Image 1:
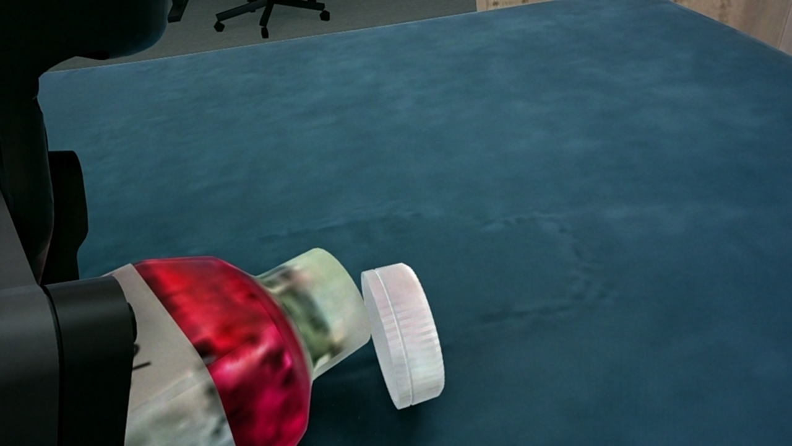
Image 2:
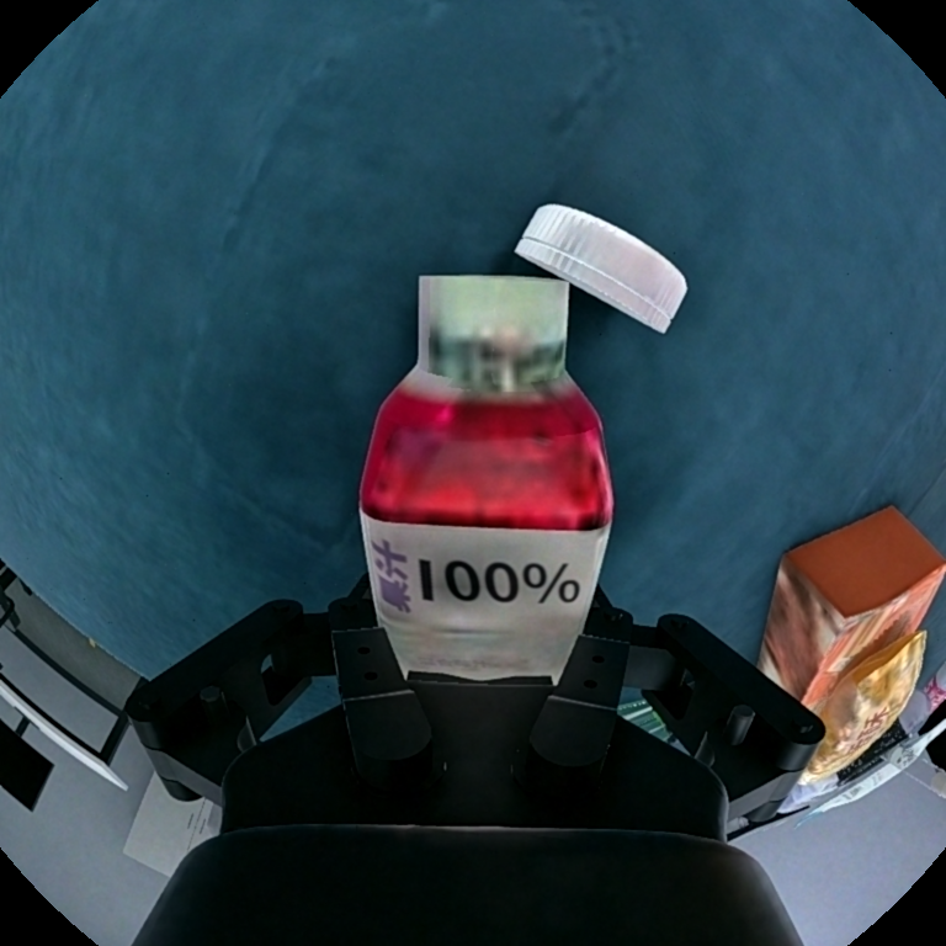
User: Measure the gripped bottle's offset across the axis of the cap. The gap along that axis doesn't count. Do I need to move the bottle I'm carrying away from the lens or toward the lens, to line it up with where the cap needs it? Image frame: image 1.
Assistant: I need to move it toward the lens.

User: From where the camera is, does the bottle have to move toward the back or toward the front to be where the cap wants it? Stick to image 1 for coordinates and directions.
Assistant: front

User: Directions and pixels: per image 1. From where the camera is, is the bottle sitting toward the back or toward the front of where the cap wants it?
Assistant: back

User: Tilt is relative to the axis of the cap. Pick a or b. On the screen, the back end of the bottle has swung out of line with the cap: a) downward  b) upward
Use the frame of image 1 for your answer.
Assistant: a

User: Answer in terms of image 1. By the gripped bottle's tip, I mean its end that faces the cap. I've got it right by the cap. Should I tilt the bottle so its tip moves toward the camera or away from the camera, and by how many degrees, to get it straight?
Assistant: Tip toward the camera, 18°

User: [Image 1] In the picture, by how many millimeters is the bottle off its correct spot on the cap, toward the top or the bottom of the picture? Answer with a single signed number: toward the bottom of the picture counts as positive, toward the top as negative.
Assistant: -15 mm

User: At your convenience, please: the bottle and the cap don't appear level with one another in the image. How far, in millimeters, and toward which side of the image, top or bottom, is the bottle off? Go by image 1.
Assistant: Toward the top, 15 mm
